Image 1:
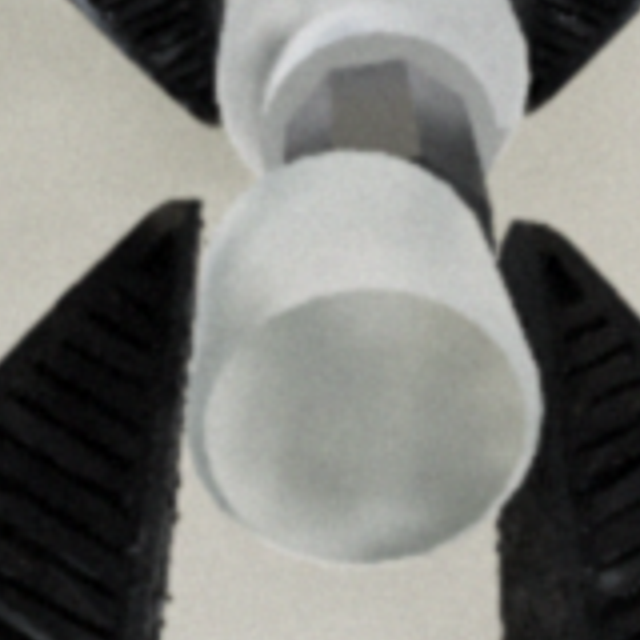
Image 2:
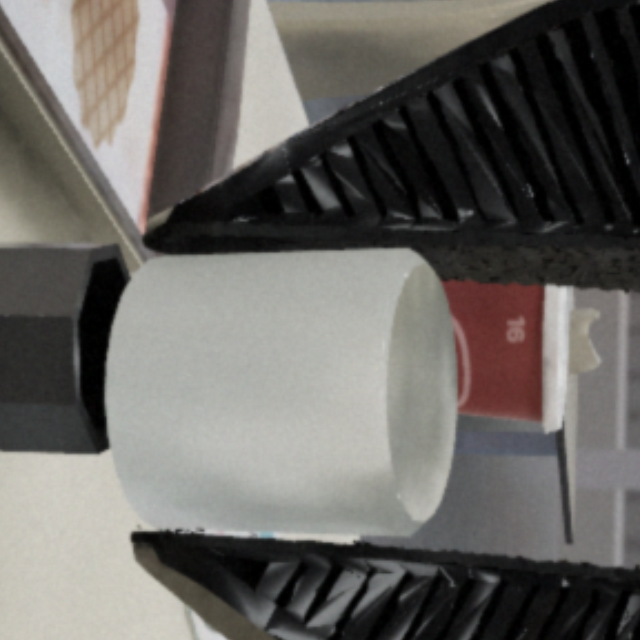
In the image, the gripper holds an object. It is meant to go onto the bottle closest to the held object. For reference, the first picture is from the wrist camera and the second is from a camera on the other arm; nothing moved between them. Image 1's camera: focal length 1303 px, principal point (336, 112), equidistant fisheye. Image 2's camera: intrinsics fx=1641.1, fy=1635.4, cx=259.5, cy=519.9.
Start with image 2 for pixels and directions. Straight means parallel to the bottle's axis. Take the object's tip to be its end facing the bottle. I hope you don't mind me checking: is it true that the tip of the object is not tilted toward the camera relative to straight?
Yes

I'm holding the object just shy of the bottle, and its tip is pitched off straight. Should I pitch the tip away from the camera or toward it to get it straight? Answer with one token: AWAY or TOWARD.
TOWARD

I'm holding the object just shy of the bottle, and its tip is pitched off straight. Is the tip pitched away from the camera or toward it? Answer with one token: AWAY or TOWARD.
AWAY

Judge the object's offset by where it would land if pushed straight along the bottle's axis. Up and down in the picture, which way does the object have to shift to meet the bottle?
Up

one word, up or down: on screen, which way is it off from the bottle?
down
